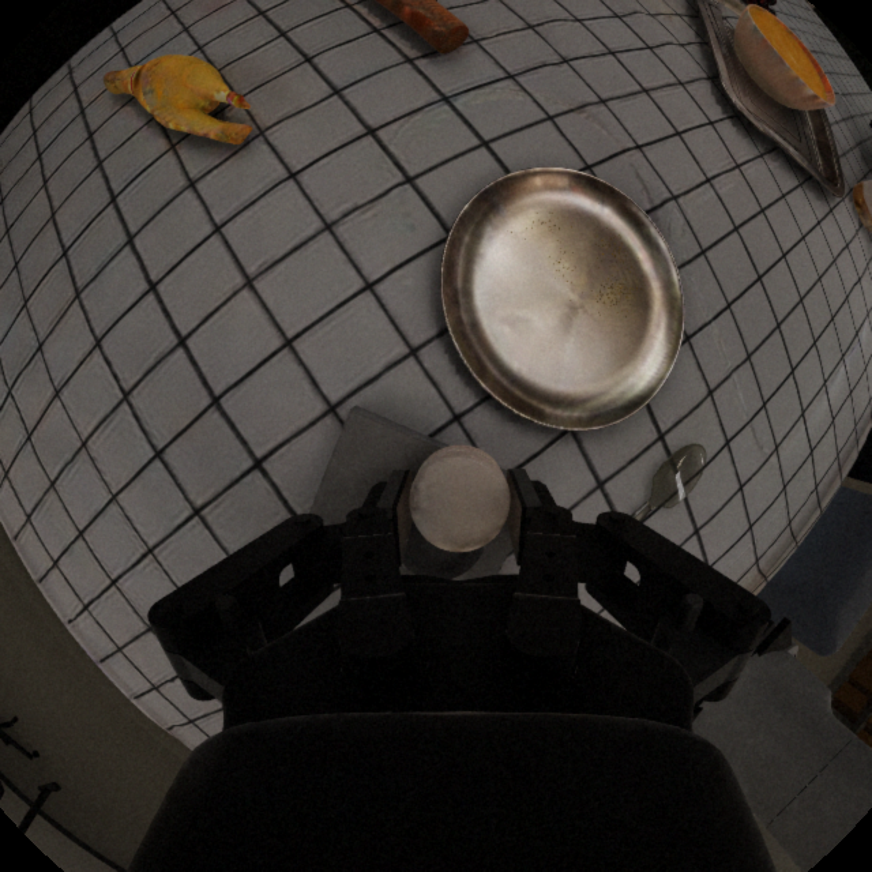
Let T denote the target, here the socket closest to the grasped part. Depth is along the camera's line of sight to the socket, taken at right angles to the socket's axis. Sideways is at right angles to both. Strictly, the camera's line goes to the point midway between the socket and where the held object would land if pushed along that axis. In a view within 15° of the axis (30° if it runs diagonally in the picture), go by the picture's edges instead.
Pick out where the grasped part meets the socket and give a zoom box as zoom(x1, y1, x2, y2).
zoom(240, 280, 610, 650)
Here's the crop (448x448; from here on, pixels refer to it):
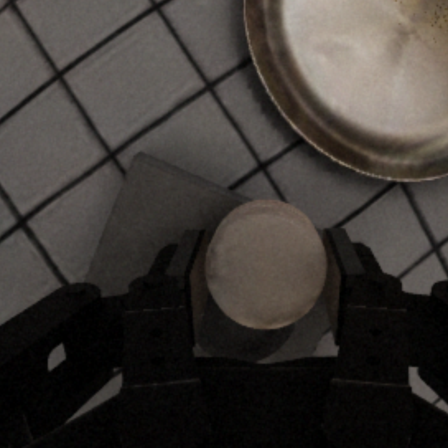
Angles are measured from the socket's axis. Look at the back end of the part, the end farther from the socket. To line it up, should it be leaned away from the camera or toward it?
Away
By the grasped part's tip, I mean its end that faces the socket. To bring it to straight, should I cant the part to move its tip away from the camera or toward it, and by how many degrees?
Tip toward the camera, 4.5°
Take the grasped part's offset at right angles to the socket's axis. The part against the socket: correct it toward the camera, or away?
away
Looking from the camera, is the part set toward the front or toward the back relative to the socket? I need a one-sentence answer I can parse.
It is set toward the front.
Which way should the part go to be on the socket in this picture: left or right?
left
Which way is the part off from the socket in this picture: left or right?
right
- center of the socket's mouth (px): [243, 313]
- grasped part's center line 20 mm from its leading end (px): [265, 273]
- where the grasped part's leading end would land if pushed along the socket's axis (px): [262, 249]
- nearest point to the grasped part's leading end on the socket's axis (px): [246, 321]
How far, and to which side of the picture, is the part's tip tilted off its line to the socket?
8.1° to the right
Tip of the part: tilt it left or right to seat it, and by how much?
Left by 8.1°
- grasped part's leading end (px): [265, 256]
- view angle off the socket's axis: 24.1°
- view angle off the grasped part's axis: 15.2°
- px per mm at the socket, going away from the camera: 2.5
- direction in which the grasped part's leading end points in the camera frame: [0.06, -0.12, 0.99]
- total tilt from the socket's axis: 9.2°
